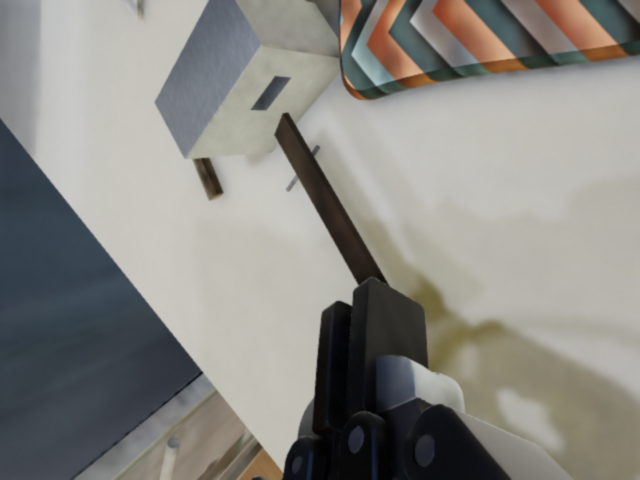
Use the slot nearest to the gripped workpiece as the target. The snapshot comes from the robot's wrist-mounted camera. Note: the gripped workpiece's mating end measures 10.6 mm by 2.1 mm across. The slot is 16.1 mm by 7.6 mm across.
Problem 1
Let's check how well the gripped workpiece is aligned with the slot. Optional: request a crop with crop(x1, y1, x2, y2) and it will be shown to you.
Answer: crop(170, 0, 380, 210)
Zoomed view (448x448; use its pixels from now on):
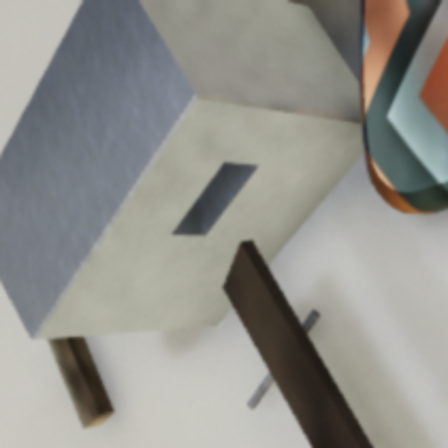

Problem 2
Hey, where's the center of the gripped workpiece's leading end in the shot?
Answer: (236, 262)

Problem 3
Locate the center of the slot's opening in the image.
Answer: (214, 200)

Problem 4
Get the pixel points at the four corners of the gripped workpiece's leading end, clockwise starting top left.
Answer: (240, 242), (252, 239), (231, 282), (220, 284)

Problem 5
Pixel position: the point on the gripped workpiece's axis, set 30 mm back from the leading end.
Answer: (328, 423)

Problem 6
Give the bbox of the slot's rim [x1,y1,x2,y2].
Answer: [170, 162, 259, 235]

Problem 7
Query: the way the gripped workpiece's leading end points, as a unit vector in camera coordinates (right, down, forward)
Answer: [-0.48, -0.85, 0.23]

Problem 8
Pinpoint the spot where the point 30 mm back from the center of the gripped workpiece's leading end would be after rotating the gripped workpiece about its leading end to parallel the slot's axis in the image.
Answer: (331, 423)

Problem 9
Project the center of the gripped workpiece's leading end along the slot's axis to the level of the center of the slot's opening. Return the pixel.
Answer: (204, 209)

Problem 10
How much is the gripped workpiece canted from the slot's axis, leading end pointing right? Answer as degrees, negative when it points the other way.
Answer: 1

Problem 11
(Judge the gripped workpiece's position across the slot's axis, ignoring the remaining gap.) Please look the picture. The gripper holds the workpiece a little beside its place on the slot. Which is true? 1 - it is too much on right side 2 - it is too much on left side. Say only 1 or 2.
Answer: 2

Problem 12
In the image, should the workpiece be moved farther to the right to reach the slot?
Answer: Yes

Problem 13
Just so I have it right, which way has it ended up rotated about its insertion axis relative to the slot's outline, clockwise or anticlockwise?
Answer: Anticlockwise

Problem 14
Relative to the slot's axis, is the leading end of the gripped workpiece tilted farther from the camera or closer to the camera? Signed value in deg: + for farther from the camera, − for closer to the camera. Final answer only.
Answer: 1

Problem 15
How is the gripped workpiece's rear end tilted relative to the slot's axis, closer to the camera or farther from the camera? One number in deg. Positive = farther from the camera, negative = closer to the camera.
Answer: -1
